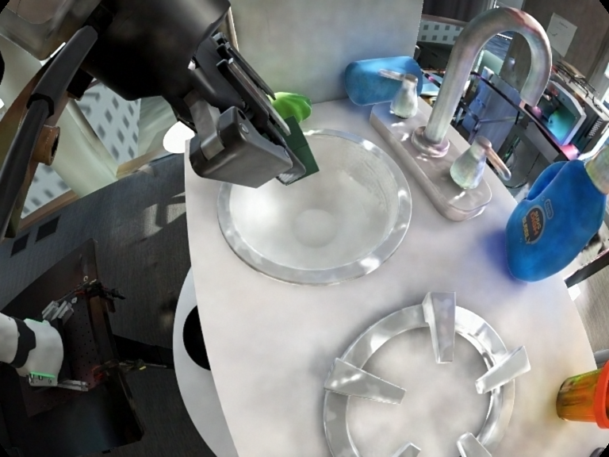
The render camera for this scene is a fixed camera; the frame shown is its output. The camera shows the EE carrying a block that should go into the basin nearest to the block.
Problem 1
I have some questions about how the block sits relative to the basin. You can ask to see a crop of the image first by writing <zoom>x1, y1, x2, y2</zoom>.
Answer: <zoom>130, 0, 510, 380</zoom>
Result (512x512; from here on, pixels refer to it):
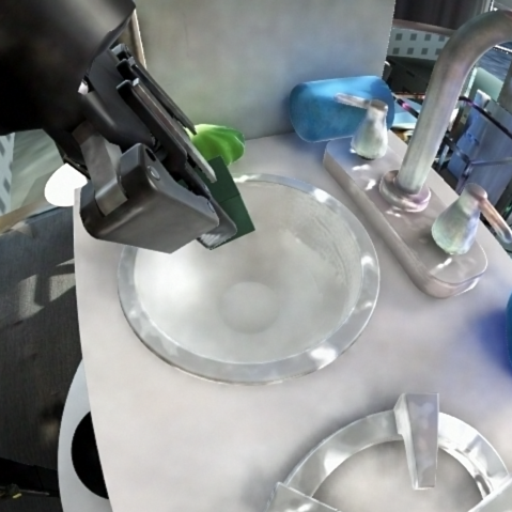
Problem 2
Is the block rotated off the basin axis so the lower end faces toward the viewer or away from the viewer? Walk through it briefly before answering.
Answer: Lower end at (224,219)
10 mm back along its center line: (219,210)
If it were straight, that would be at (223,208)
The difference has a component of 1.6 px toward the viewer
At about 1.09 px/mm, that's 1.6 / 1.09 = 1.5 mm
Its tail end leans asin(1.5 / 10) = 9° that way, so its lower end points away from the viewer
Final answer: Away
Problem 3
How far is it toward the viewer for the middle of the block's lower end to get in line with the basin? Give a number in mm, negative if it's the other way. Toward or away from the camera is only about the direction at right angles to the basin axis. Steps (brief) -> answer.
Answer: Lower end at (224,219), basin at (248,252)
Gap along the axis ≈ 7.2 mm
Pushed straight in, it lands at (225,227)
Its miss has a component of 26.7 px away from the viewer
Scale that way ≈ 1.16 px/mm
Offset = 26.7 / 1.16 = 23.0 mm
Final answer: +23.0
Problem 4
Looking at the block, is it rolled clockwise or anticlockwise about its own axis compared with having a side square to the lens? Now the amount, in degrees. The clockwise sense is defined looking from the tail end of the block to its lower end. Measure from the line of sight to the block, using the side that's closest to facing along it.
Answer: Clockwise, 5°
